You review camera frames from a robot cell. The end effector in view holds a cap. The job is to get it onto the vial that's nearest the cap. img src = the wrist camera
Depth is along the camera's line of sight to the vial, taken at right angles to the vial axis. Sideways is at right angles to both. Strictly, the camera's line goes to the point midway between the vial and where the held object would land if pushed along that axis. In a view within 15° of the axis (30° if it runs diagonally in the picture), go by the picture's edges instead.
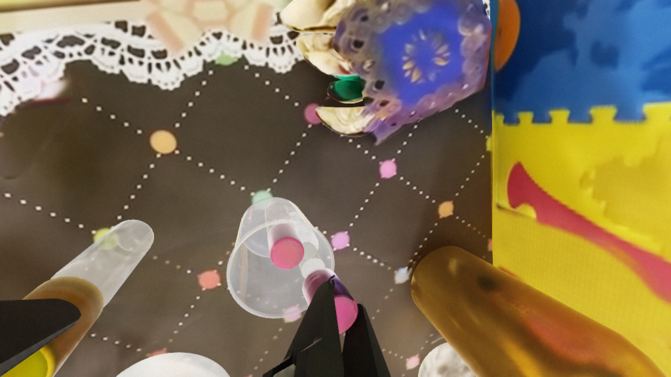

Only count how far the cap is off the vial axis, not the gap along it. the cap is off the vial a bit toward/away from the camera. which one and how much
toward, 2.1 mm

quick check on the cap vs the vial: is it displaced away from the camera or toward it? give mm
toward the camera, 2.1 mm

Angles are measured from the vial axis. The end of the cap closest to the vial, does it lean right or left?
It leans left.

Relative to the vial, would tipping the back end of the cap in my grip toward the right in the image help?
No

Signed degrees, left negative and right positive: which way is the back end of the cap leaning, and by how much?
+4°
